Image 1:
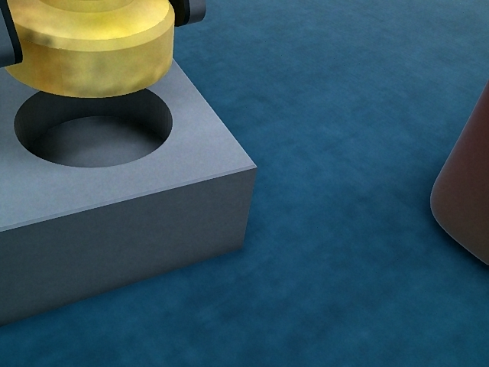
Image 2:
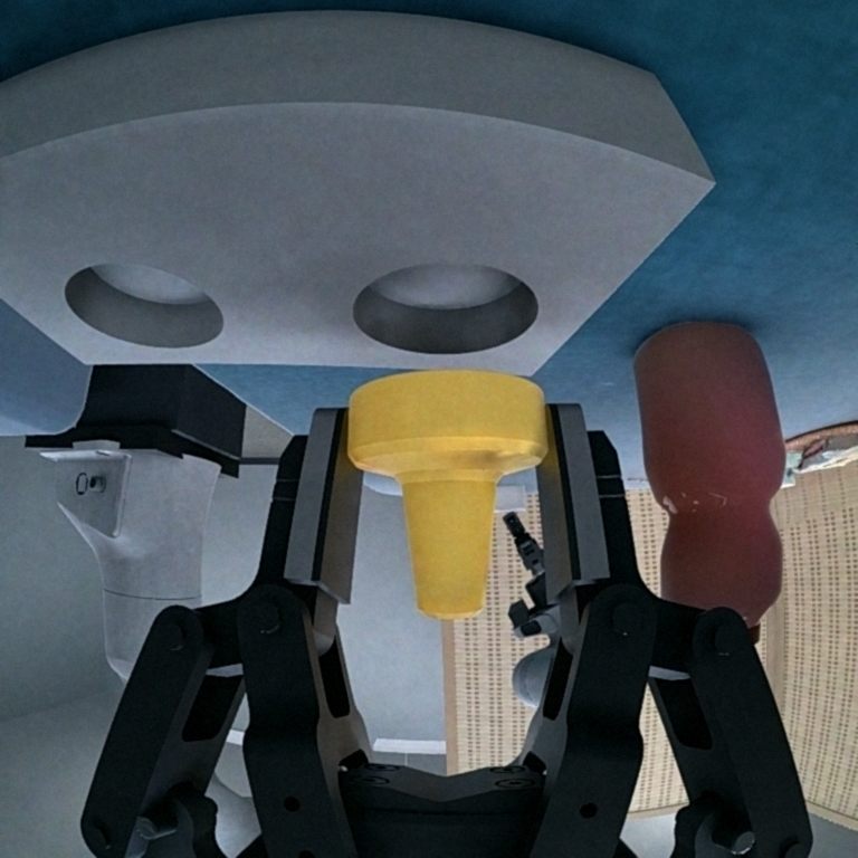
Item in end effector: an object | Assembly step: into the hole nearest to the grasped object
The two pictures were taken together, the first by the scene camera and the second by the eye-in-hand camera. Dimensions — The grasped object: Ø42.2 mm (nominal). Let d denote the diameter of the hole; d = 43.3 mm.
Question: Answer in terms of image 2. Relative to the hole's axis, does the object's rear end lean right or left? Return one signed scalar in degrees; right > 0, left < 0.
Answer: 0

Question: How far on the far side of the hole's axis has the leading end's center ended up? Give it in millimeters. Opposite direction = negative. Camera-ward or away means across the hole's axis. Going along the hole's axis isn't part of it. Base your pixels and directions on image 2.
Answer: 0.2

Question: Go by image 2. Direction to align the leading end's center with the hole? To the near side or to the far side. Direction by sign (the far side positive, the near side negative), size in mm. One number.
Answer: -0.2

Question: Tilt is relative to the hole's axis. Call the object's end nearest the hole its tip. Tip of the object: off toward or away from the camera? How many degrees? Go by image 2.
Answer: Toward, 3°

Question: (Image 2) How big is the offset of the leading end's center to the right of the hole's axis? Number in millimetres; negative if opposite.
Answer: -0.2
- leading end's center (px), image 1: (90, 53)
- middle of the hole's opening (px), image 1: (96, 117)
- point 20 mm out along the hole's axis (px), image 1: (90, 53)
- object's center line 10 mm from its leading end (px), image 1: (87, 16)
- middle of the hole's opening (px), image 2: (446, 316)
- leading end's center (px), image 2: (447, 399)
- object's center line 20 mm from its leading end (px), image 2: (448, 493)
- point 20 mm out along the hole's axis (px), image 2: (447, 398)
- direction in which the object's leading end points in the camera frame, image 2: [-0.01, -0.98, 0.19]
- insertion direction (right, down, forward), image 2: [0.00, -0.97, 0.25]
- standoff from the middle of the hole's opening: 20.3 mm
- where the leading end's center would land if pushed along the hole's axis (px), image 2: (445, 317)
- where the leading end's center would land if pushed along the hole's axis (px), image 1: (96, 118)
